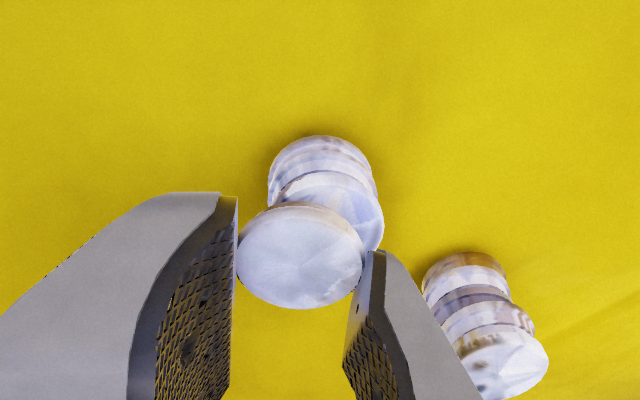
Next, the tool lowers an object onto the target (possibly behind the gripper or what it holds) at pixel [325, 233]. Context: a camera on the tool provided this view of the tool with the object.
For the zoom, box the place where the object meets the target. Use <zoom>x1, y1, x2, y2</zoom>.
<zoom>150, 50, 480, 380</zoom>
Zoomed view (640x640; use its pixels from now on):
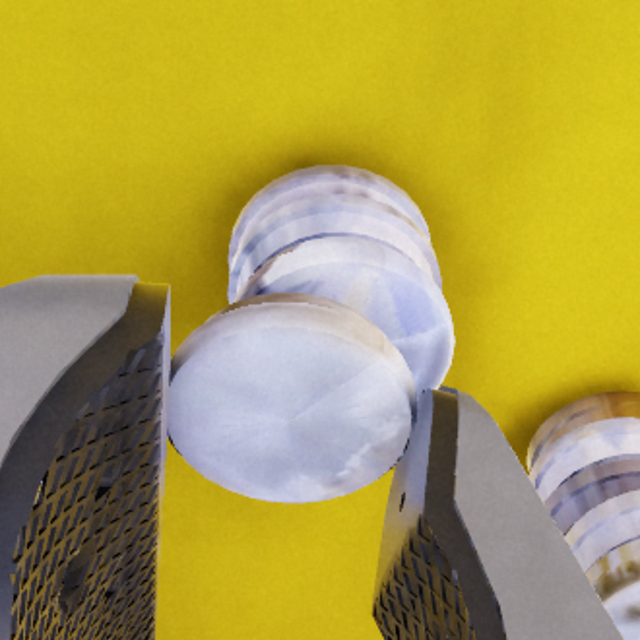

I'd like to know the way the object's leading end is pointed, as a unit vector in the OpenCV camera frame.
[0.02, -0.60, 0.80]

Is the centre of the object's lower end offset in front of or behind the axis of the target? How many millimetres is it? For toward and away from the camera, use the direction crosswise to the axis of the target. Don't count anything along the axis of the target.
0.9 mm in front

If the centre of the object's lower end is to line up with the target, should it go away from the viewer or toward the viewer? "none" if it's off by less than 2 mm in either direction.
none

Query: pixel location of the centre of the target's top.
(339, 355)

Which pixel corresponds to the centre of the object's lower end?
(291, 378)

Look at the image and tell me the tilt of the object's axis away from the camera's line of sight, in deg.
43

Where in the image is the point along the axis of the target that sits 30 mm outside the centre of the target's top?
(351, 580)

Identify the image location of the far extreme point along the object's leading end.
(294, 454)

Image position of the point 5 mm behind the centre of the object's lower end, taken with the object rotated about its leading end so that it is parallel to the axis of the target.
(291, 410)

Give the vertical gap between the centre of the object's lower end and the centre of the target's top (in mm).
4.9

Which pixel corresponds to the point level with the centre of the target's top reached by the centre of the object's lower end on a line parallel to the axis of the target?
(292, 349)

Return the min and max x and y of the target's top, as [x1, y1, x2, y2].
[223, 257, 455, 439]
